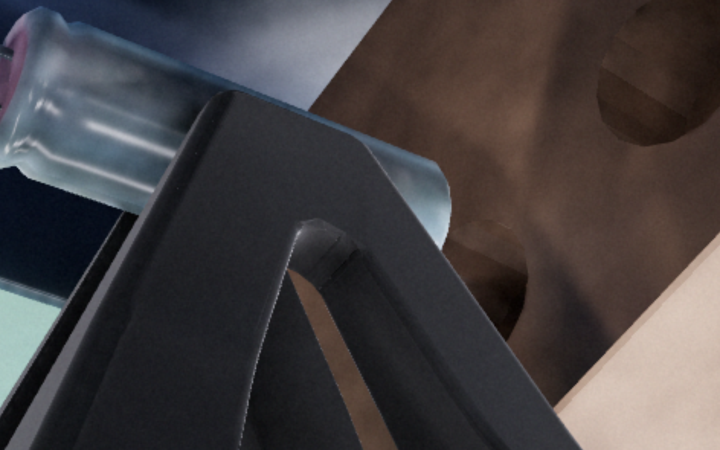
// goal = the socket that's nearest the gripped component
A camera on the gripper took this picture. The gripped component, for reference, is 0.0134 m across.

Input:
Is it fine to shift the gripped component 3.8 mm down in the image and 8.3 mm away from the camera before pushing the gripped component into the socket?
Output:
No. Swing the gripped component's back end 4 degrees up in the image and 6 degrees towards the camera, pivoting on its leading end. Then make that move, and push it straight in.
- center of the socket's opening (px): (465, 296)
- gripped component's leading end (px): (410, 229)
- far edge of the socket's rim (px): (417, 274)
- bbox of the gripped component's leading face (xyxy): [368, 161, 456, 299]
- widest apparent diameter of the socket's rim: 163 px
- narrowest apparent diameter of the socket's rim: 109 px
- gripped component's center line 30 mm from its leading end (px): (121, 124)
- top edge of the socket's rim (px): (499, 221)
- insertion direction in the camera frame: [0.79, 0.36, 0.49]
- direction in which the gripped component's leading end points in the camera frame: [0.86, 0.32, 0.40]
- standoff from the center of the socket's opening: 16.6 mm
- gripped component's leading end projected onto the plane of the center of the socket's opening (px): (531, 286)
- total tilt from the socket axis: 7 degrees
